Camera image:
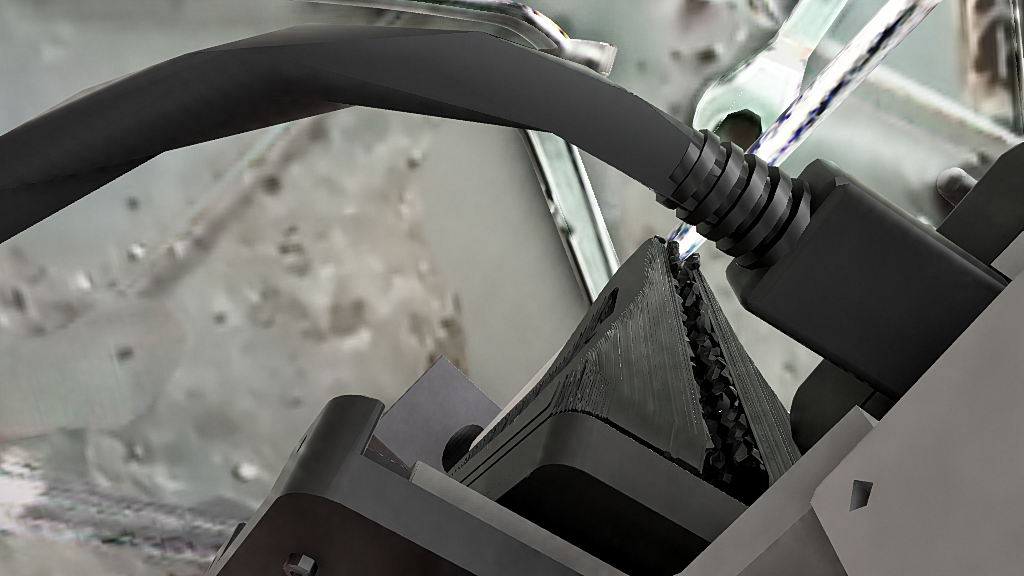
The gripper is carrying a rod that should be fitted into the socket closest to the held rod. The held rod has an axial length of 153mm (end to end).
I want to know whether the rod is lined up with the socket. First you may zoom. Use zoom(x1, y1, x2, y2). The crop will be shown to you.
zoom(410, 410, 530, 530)
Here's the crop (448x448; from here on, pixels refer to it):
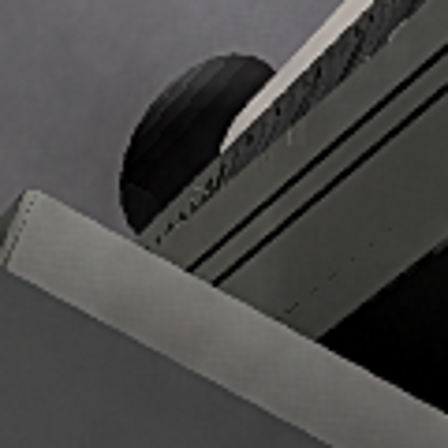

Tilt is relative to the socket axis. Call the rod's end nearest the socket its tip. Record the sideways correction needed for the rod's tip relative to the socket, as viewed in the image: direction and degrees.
Right, 12°

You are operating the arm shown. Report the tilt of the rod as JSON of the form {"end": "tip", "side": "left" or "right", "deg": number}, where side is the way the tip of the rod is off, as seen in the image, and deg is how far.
{"end": "tip", "side": "left", "deg": 12}
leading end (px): (263, 153)

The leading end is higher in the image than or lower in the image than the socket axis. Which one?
lower

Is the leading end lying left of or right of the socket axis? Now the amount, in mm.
2.5 mm right

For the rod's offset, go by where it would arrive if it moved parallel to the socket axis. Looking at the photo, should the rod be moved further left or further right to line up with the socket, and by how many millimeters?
Further left, 2.5 mm
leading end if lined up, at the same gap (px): (230, 123)
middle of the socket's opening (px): (205, 149)
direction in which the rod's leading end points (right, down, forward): [-0.51, 0.62, 0.60]
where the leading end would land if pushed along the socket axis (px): (237, 178)

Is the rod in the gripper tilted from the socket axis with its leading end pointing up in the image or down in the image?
down
